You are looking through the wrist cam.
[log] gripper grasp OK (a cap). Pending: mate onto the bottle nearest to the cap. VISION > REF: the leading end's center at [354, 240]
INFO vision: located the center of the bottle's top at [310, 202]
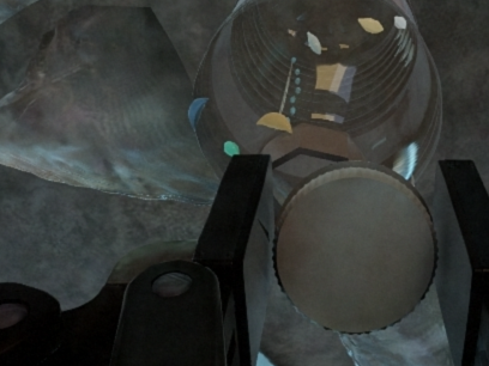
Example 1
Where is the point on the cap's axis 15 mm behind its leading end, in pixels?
[355, 255]
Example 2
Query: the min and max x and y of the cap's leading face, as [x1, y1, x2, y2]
[274, 160, 433, 317]
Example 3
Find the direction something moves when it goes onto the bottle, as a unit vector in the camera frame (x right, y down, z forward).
[-0.02, -0.50, 0.87]
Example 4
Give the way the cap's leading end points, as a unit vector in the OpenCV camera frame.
[-0.02, -0.11, 0.99]
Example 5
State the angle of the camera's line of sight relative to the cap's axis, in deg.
10°
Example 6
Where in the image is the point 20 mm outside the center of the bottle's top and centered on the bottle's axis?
[305, 260]
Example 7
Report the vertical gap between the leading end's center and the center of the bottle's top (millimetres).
8 mm
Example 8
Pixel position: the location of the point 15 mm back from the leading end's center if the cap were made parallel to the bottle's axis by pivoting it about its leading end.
[355, 287]
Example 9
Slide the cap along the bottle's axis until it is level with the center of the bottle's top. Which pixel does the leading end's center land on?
[354, 218]
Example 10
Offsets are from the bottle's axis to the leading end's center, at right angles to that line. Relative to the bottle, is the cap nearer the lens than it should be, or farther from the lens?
Farther
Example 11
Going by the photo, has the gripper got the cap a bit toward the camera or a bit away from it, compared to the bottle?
A bit away from the camera, 3 mm.
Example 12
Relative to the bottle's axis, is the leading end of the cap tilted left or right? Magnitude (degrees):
Right, 1°
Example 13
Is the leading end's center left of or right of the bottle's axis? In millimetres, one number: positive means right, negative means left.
9
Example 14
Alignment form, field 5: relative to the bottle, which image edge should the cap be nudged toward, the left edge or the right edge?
Left edge
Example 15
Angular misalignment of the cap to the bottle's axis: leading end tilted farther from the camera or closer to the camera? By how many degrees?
Farther, 23°
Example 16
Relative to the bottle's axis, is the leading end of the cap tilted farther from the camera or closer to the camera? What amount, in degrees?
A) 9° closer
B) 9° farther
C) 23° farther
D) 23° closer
C
